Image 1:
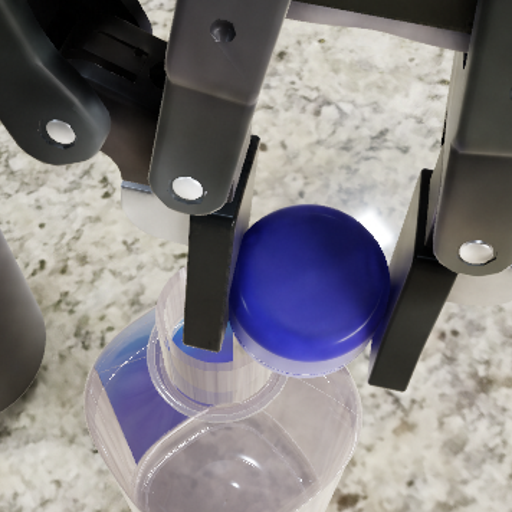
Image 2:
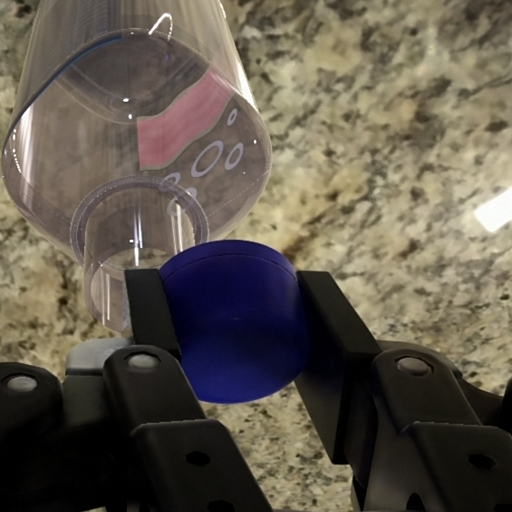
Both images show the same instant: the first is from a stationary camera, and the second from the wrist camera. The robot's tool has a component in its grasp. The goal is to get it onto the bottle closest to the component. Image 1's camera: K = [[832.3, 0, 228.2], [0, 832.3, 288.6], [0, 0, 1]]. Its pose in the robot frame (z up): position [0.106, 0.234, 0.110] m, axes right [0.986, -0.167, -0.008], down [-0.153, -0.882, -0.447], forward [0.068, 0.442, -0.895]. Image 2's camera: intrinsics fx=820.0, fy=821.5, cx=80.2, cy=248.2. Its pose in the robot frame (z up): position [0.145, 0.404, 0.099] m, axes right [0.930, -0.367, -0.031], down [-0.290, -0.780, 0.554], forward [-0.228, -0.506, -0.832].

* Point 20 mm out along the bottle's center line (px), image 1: (215, 265)
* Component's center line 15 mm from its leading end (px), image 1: (307, 283)
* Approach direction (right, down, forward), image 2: [0.03, -0.55, 0.83]

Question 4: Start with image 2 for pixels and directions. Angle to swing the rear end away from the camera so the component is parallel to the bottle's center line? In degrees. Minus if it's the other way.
-13

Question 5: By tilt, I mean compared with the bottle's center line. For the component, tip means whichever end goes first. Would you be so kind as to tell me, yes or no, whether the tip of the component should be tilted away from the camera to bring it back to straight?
Yes
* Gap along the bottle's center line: 4 mm
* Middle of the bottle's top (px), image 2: (141, 290)
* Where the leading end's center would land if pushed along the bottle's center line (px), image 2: (220, 277)

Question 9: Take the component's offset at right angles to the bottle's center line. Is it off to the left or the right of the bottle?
right

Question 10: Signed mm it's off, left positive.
-17 mm
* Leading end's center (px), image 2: (222, 289)
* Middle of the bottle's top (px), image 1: (218, 312)

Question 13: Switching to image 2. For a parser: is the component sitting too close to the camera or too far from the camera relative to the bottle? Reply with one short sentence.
It is too close to the camera.

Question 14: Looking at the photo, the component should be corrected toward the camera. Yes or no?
No
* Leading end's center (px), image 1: (302, 302)
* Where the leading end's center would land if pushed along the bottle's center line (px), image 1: (301, 311)
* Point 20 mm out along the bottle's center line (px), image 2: (144, 352)

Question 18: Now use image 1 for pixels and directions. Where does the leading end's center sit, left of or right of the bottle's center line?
Right

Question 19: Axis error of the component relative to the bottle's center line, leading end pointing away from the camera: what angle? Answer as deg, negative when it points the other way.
13

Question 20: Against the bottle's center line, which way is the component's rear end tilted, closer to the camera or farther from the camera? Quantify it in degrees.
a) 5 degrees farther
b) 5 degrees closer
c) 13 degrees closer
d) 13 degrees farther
c

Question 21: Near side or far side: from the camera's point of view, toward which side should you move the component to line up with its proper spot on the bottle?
Near side
